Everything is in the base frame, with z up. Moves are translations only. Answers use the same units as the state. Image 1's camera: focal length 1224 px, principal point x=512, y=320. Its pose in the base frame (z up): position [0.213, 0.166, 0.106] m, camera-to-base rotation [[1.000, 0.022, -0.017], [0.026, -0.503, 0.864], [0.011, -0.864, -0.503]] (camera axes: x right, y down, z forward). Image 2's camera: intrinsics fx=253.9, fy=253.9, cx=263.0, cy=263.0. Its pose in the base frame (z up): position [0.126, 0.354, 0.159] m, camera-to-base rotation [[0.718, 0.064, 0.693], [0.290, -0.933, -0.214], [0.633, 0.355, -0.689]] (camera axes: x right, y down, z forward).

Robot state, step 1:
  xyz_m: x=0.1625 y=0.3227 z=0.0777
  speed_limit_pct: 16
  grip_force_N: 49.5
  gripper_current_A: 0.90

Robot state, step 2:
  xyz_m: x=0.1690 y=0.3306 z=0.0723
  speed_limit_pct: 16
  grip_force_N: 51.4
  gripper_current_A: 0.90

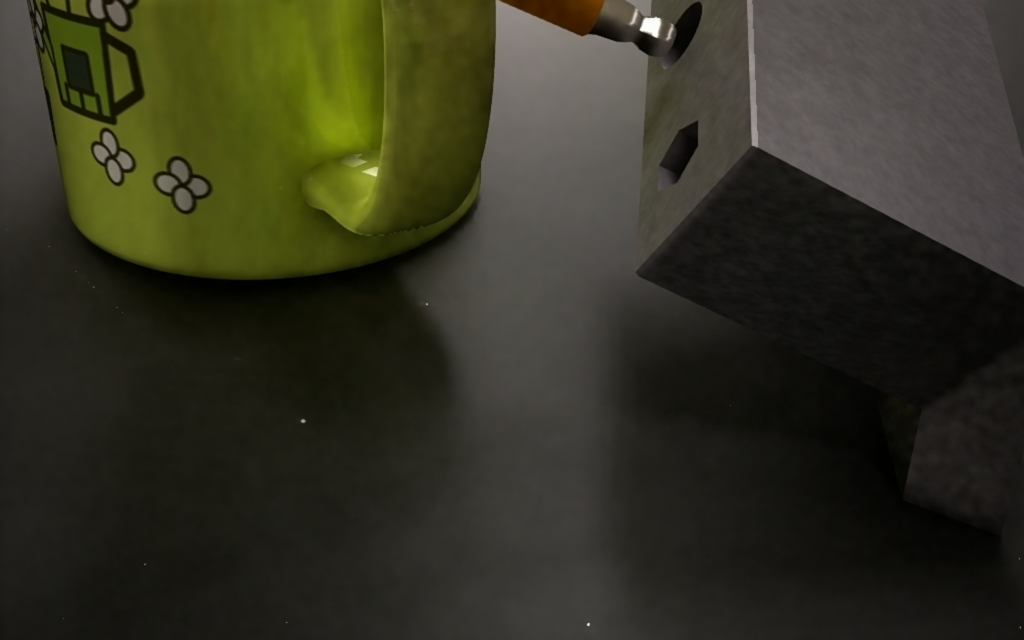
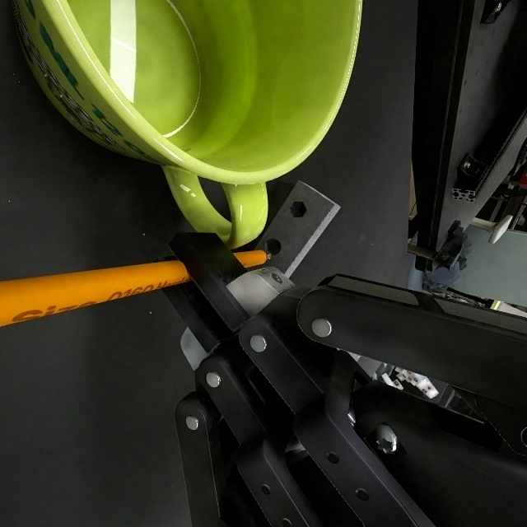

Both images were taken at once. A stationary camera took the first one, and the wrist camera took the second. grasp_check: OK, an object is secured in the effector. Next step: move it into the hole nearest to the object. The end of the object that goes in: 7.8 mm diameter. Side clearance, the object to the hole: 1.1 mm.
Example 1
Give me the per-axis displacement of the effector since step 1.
x=0.0065 y=0.0079 z=-0.0054
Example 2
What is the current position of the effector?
x=0.1690 y=0.3306 z=0.0723
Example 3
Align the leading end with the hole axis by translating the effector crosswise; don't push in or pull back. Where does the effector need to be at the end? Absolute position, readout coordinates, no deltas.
x=0.1689 y=0.3358 z=0.0729
